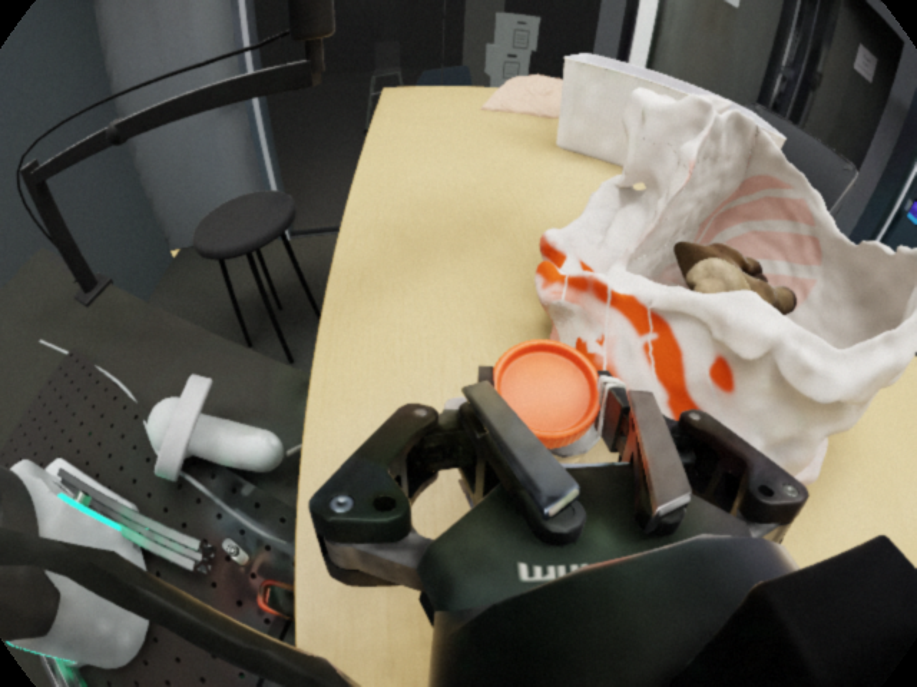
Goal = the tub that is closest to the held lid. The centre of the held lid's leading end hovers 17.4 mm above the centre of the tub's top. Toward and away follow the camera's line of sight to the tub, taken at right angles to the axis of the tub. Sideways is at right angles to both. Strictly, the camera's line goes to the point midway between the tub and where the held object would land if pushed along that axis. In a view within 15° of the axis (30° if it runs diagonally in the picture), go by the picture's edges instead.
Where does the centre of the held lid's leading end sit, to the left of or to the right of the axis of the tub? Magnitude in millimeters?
left, 12 mm
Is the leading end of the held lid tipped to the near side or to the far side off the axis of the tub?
far side
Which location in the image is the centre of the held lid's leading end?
[543, 395]
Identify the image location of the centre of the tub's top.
[561, 415]
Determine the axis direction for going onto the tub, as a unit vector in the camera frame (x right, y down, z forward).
[-0.04, 0.65, 0.76]
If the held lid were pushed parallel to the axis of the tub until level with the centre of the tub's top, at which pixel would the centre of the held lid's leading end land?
[535, 414]
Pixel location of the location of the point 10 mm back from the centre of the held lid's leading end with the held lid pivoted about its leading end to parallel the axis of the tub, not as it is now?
[548, 383]
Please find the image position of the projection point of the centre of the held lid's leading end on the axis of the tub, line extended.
[571, 397]
